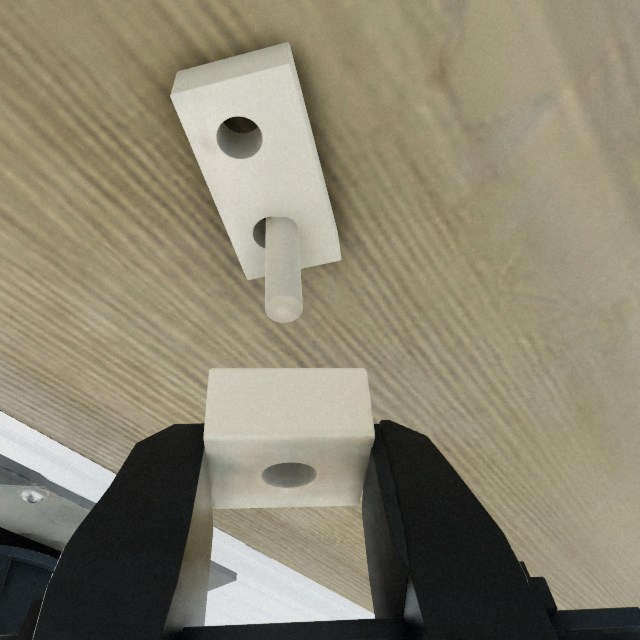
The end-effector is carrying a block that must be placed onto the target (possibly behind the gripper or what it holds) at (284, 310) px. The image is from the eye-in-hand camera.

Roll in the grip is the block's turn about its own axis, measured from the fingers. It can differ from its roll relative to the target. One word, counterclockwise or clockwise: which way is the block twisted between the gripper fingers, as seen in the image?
clockwise
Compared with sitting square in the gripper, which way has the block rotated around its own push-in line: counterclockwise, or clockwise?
It has rotated clockwise, by 2 degrees.
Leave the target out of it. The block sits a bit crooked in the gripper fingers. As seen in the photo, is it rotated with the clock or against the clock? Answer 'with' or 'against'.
with
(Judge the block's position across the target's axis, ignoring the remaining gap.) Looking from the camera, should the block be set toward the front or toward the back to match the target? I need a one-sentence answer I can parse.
It should be set toward the back.
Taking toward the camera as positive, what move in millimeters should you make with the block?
-0.8 mm
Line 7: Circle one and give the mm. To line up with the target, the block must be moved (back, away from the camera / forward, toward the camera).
Back, away from the camera, 0.8 mm
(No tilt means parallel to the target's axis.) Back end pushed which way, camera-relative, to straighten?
Toward the camera.
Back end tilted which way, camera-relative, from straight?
Away from the camera.
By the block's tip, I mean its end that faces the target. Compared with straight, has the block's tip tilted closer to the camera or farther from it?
Closer to the camera.
